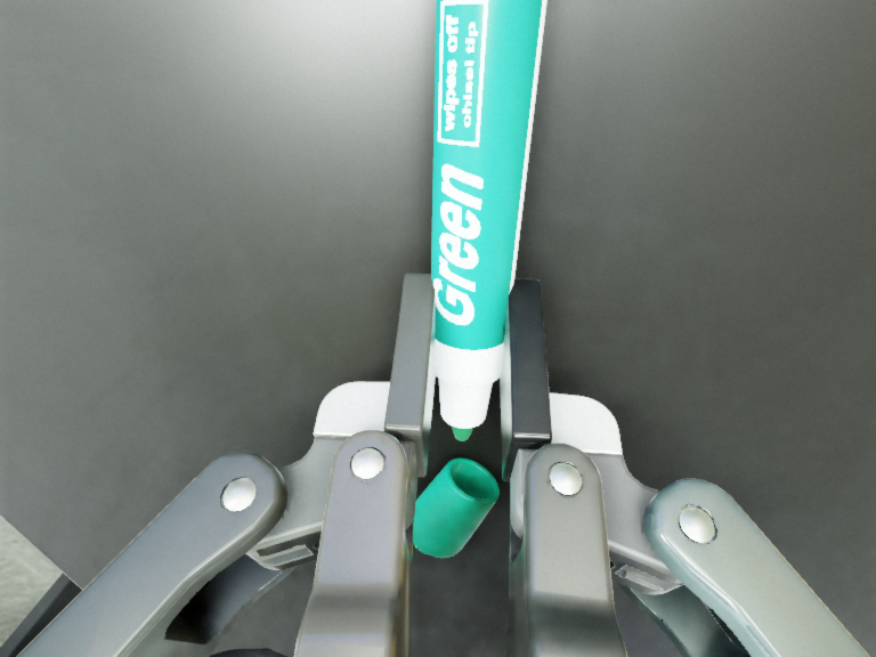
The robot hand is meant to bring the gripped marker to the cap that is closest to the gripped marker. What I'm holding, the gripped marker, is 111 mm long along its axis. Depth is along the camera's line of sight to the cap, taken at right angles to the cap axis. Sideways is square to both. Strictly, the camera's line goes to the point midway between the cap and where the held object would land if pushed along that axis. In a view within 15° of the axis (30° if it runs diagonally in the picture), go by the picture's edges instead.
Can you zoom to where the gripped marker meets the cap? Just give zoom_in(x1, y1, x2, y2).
zoom_in(330, 300, 590, 560)
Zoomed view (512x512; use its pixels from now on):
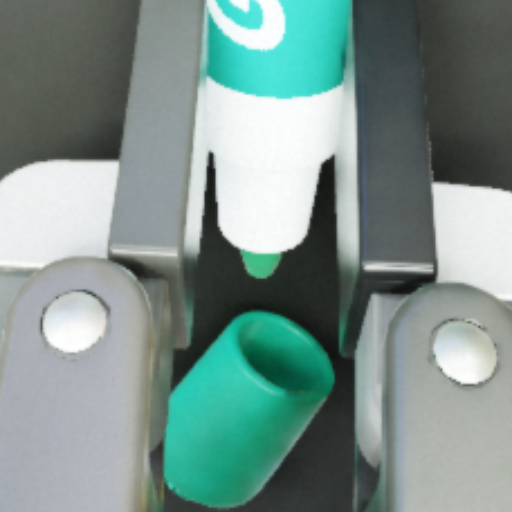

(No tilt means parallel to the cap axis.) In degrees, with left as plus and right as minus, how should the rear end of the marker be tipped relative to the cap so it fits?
-21.1°

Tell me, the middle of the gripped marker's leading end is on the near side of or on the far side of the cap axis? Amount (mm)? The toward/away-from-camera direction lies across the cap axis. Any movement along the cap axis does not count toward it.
Near side, 6 mm

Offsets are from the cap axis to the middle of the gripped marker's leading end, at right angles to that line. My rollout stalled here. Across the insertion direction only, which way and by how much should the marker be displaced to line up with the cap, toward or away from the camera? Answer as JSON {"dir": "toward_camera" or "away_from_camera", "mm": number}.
{"dir": "away_from_camera", "mm": 6}

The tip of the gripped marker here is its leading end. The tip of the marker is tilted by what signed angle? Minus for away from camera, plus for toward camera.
-10.5°

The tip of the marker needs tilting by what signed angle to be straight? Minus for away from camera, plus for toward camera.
+10.5°

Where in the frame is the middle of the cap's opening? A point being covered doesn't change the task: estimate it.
(282, 354)

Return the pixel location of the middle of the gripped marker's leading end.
(259, 271)

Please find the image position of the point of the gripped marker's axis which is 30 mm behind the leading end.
(273, 65)

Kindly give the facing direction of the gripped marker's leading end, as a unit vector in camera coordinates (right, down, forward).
[-0.03, 0.89, 0.46]

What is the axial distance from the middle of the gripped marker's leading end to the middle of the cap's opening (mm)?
13 mm

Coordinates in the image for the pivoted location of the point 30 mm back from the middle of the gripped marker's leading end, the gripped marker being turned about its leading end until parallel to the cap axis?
(375, 86)

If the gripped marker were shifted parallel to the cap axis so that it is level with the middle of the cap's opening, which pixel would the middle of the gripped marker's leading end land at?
(217, 339)
